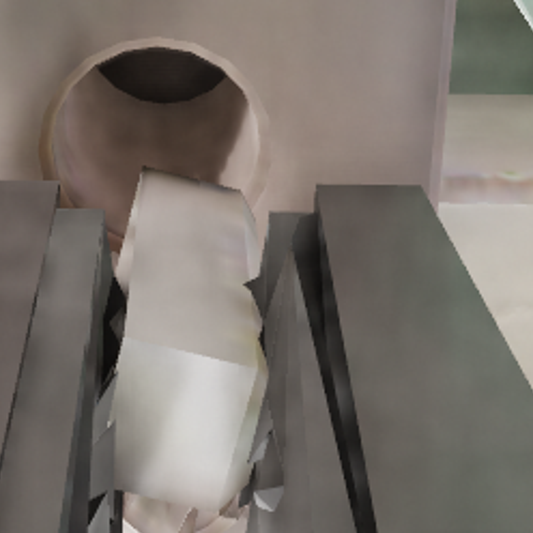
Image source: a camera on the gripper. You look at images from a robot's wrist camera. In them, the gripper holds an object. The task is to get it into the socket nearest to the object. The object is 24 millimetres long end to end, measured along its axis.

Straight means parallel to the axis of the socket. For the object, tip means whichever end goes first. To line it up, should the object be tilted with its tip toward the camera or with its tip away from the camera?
Tilt it 4.0° with its tip toward the camera.
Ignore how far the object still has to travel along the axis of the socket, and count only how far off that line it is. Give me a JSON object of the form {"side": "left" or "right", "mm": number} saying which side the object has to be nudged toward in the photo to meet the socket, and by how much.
{"side": "left", "mm": 1.8}
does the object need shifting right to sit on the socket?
no
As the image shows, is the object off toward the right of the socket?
Yes
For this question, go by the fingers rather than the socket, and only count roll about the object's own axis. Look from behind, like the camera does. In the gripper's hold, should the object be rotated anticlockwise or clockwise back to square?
It should be rotated anticlockwise by 13.5 degrees.
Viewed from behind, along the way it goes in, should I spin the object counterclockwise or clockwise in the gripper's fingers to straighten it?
counterclockwise
